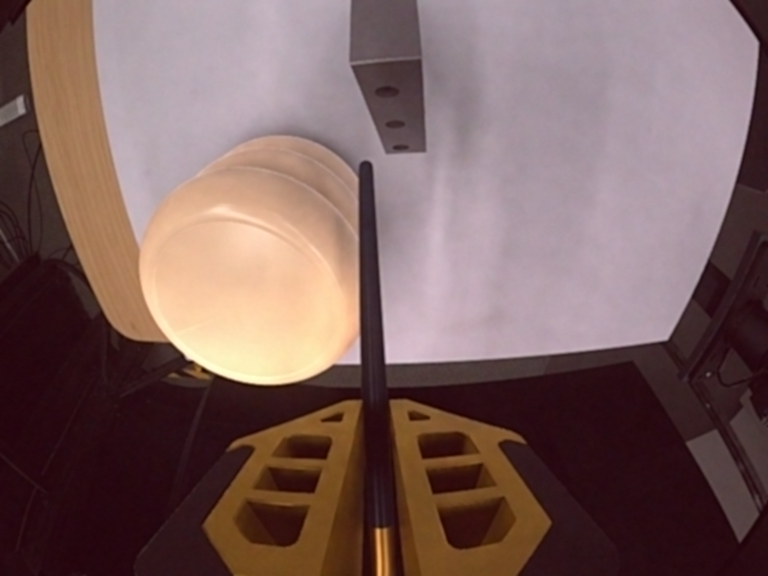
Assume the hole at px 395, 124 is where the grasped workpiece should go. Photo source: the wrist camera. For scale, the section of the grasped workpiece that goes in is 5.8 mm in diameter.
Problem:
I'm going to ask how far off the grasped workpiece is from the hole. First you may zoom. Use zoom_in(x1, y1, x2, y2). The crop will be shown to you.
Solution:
zoom_in(290, 100, 440, 250)
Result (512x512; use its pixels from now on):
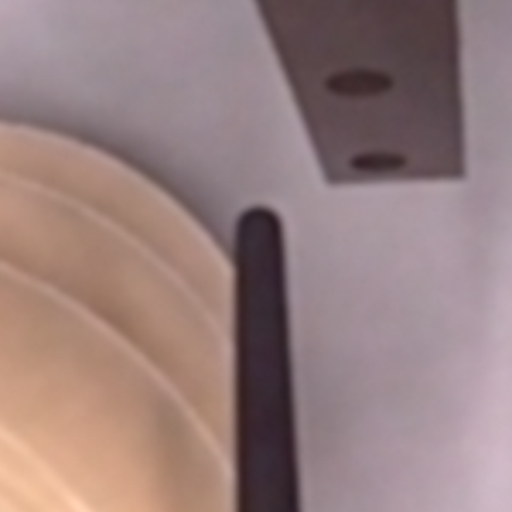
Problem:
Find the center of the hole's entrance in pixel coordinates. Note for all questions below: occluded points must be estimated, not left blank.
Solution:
x=358, y=83
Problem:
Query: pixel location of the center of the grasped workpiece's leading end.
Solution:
x=258, y=209
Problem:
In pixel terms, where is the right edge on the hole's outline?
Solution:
x=393, y=83
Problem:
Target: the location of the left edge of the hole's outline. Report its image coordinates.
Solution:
x=324, y=84
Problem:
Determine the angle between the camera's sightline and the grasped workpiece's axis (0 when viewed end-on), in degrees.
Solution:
63 deg
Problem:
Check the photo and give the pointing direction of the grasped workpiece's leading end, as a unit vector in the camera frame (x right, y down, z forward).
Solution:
[-0.04, -0.99, 0.11]
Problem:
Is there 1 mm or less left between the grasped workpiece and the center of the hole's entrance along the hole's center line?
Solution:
No
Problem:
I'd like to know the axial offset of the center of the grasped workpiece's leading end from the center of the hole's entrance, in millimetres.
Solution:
13 mm
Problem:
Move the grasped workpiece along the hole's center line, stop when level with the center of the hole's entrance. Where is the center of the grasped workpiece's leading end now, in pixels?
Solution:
x=256, y=73
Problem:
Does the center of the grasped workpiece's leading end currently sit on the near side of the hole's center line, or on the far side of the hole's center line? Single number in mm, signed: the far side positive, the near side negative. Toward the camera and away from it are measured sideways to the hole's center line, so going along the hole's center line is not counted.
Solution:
-3
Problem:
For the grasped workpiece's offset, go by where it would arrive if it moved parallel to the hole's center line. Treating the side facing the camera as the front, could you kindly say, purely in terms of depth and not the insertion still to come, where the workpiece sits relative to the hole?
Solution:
In front of it
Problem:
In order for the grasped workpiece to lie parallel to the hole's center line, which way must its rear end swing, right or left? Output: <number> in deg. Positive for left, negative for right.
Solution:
1
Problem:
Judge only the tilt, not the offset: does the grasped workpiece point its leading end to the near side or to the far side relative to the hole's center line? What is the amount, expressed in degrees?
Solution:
Far side, 8 deg
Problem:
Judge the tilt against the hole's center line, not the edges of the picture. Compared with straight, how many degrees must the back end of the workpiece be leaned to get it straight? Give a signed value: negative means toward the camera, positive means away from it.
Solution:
+8°
